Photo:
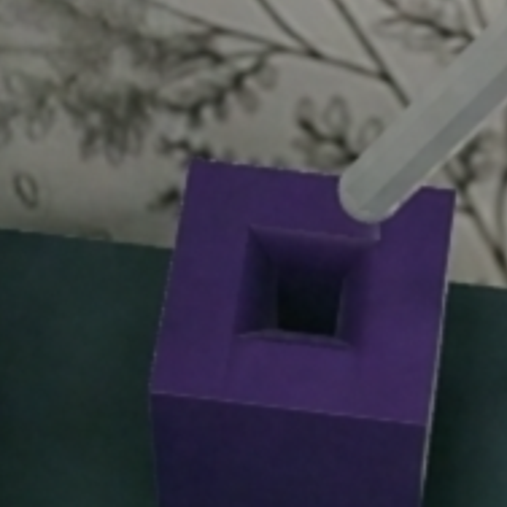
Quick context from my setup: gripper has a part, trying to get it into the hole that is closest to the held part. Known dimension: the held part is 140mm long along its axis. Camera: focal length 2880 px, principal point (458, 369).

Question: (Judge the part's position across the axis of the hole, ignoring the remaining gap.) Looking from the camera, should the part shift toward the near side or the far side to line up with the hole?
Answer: Far side

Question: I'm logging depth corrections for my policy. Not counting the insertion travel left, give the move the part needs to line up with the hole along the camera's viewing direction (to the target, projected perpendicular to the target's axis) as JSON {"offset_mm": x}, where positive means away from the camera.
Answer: {"offset_mm": 6}

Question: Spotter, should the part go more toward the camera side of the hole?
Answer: No

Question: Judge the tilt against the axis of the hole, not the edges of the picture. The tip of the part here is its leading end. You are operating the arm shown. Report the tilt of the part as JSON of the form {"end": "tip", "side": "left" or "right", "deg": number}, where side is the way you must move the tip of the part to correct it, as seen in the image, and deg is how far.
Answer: {"end": "tip", "side": "right", "deg": 22.0}

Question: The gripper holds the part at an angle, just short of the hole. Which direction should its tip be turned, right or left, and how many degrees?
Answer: Right, 22.0 degrees

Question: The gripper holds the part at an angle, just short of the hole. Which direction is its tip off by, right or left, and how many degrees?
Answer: Left, 22.0 degrees

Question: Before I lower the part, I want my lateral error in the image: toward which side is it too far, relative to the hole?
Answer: The right.

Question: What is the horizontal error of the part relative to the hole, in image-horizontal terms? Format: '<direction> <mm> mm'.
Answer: right 4 mm

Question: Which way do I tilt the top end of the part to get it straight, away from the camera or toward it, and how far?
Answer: Away from the camera, 5.7 degrees
